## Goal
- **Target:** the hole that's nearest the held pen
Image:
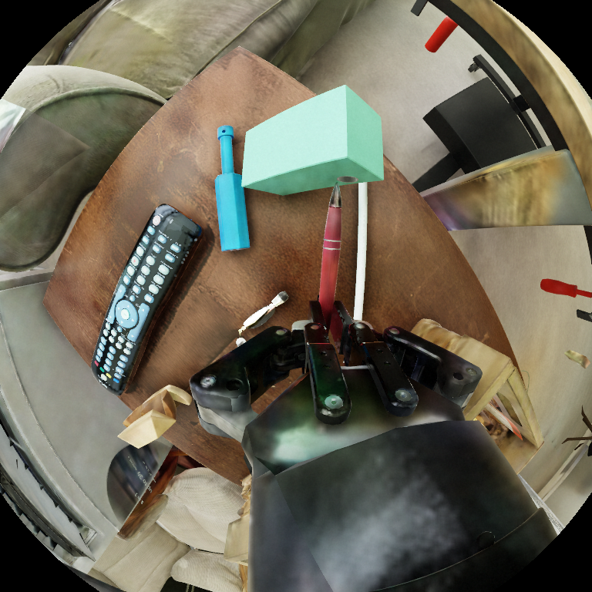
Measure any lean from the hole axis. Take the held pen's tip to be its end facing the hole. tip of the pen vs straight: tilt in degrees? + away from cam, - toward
-12°
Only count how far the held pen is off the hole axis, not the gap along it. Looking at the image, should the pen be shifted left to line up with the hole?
No
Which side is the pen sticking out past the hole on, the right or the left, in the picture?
left
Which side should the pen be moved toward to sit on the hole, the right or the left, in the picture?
right
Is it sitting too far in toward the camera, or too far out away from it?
Too far in toward the camera
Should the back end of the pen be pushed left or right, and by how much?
Right, 3°
